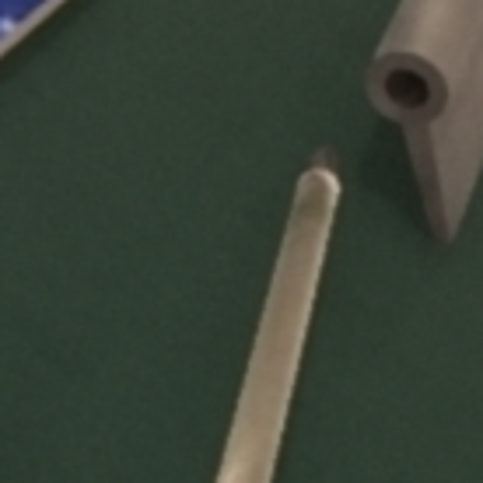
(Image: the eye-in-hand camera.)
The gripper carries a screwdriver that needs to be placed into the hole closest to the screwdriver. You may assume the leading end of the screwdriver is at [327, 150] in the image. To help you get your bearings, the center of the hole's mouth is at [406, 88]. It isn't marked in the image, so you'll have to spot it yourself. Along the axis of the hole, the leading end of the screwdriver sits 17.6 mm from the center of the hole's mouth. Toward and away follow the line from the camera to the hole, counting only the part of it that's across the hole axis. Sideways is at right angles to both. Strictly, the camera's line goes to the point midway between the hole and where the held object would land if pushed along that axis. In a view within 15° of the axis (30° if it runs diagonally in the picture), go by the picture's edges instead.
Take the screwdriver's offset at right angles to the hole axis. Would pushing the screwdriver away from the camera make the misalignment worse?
Yes
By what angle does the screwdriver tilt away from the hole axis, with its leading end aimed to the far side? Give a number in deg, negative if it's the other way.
8
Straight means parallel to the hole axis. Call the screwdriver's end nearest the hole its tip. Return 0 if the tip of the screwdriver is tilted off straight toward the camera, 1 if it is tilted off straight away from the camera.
1
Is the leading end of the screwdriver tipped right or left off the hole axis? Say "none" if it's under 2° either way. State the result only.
left
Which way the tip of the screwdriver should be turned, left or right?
It should be turned to the right.
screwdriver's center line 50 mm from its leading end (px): [279, 357]
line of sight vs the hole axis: 37°
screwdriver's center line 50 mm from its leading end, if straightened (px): [213, 372]
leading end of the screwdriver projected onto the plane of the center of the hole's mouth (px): [360, 87]
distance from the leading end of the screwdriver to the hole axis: 8.0 mm
